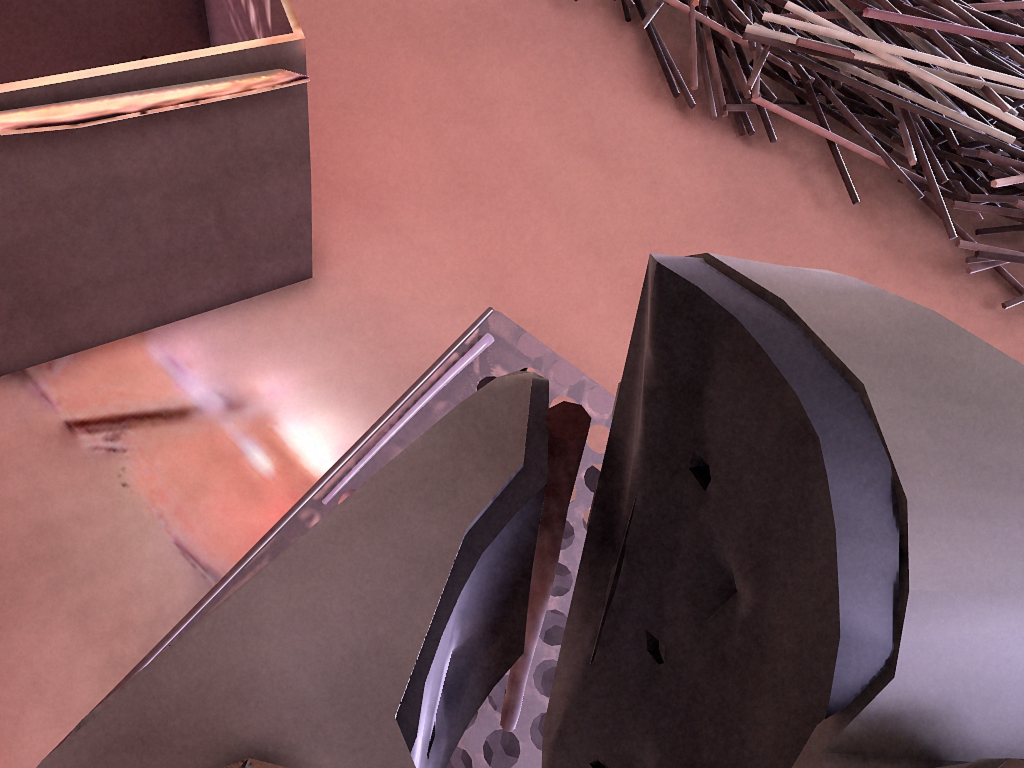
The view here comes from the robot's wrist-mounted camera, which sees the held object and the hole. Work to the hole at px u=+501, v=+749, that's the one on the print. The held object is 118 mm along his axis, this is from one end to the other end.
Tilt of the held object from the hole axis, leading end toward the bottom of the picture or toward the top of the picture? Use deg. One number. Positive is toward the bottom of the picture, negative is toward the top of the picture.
+7
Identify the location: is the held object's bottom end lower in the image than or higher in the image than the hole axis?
Higher
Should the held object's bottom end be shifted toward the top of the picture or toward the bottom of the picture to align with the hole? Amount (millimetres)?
Down, 4 mm
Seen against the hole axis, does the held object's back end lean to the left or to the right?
Left
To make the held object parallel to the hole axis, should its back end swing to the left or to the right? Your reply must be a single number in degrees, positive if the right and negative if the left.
+7
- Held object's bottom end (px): (508, 723)
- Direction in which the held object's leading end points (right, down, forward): [-0.04, 0.55, 0.83]
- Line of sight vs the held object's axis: 11°
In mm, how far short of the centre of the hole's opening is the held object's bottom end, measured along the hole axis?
Hard to tell from nearly end-on: roughly 0 to 18 mm. A side view would help.
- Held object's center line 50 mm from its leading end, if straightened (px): (564, 701)
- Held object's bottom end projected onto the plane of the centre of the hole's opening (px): (499, 726)
